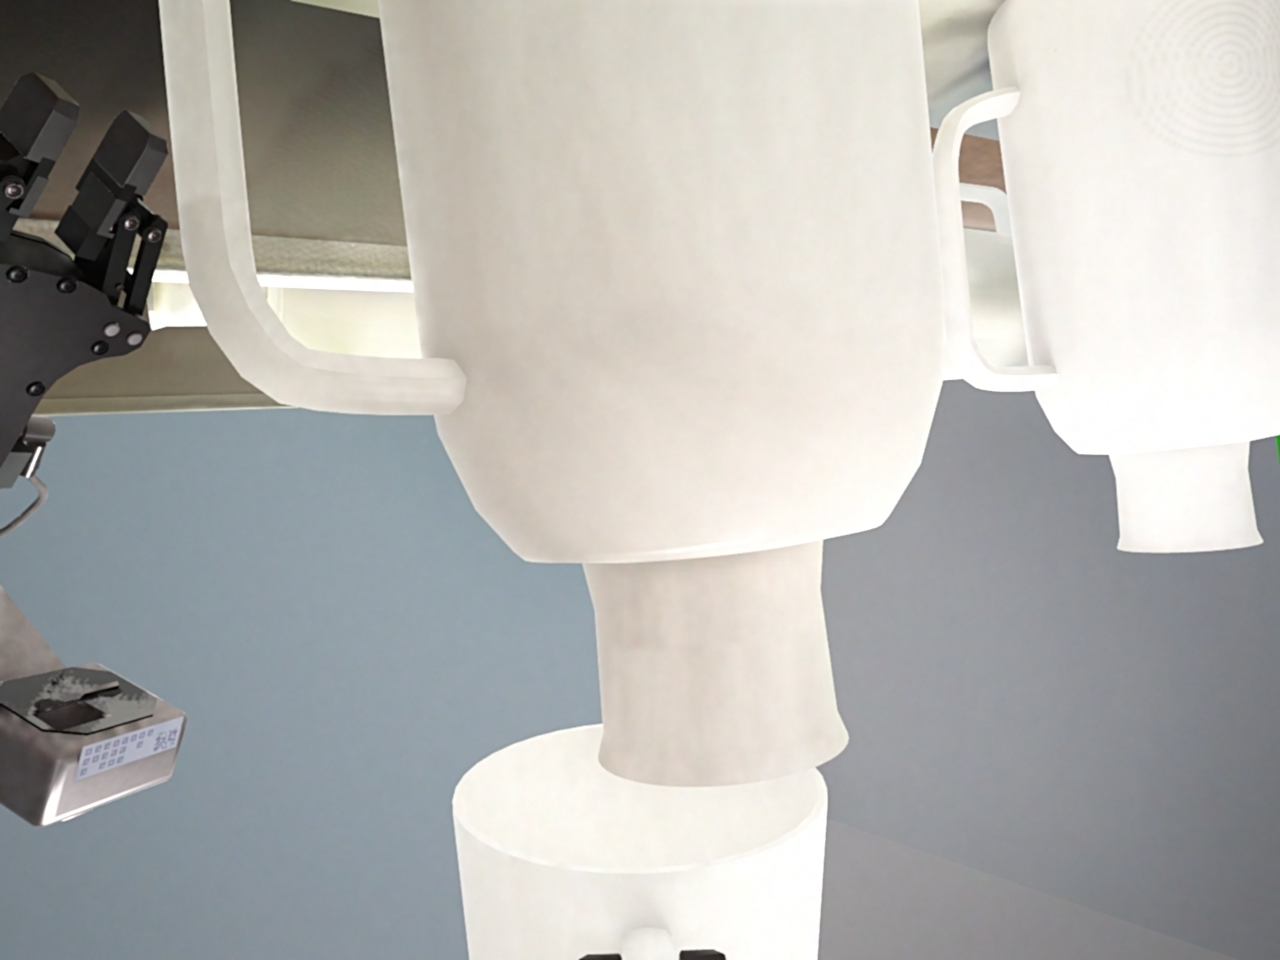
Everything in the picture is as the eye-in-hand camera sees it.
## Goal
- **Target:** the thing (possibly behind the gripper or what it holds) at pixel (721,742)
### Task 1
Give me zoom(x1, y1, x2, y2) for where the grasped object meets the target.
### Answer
zoom(260, 210, 1010, 960)
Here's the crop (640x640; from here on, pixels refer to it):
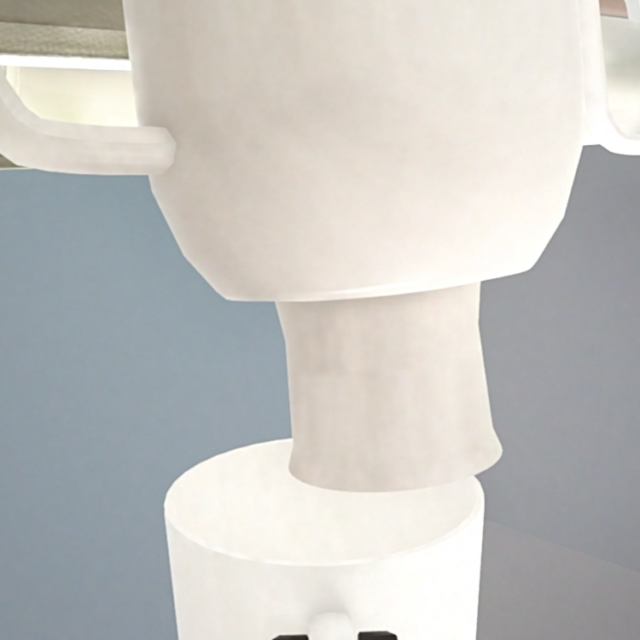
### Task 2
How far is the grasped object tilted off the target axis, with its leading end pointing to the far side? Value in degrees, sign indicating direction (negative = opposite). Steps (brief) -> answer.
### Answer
Leading end at [324, 487]
30 mm back along its center line: [326, 588]
If it were straight, that would be at [335, 590]
The difference has a component of 2.7 px to the far side
At about 1.65 px/mm, that's 2.7 / 1.65 = 1.6 mm
Its tail end leans asin(1.6 / 30) = 3° that way, so its leading end points to the near side
=> -3
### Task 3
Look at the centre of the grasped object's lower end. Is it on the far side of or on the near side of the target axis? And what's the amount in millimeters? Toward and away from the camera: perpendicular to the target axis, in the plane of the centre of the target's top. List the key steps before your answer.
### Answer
Leading end at [324, 487], target at [393, 454]
Gap along the axis ≈ 7.4 mm
Pushed straight on, it lands at [321, 462]
Its miss has a component of 0.9 px to the near side
Scale that way ≈ 1.04 px/mm
Offset = 0.9 / 1.04 = 0.9 mm
=> Near side, 0.9 mm
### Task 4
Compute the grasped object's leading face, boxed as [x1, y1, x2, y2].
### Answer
[164, 436, 483, 566]
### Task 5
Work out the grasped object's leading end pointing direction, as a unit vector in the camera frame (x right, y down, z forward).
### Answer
[-0.02, -1.00, -0.05]
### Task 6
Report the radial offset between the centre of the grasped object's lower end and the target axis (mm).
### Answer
21.2 mm
